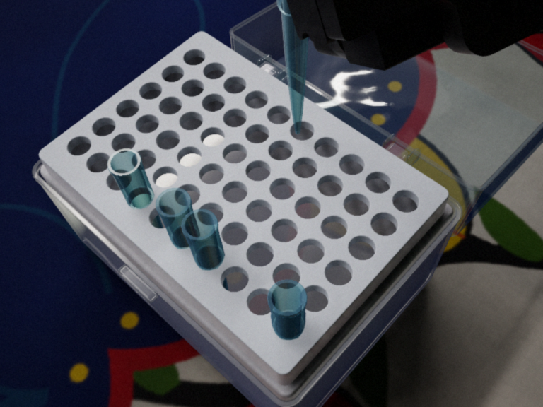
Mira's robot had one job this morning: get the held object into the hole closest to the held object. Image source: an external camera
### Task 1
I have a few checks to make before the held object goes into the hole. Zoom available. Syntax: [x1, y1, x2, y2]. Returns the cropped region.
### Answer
[220, 80, 330, 190]
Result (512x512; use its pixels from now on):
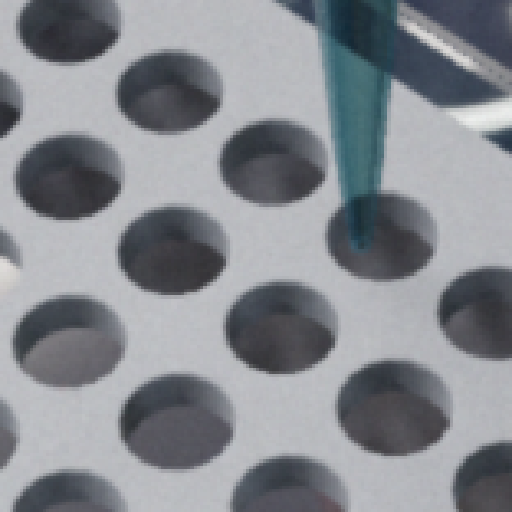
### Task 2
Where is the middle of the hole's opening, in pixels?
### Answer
(383, 235)
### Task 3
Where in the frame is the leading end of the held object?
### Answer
(361, 245)
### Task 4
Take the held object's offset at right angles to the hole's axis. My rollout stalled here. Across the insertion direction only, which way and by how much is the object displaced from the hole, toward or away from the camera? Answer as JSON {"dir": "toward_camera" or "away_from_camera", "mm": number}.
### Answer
{"dir": "toward_camera", "mm": 2.6}
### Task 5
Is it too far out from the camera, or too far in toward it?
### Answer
Too far in toward the camera, 2.6 mm.
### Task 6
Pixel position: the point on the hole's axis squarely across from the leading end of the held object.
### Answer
(383, 215)
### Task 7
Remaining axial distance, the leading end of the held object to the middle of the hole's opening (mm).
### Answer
2.3 mm
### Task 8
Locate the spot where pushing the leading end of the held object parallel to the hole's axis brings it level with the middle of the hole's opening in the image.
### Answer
(361, 265)
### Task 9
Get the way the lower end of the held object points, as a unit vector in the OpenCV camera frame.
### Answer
[0.05, 0.52, 0.85]
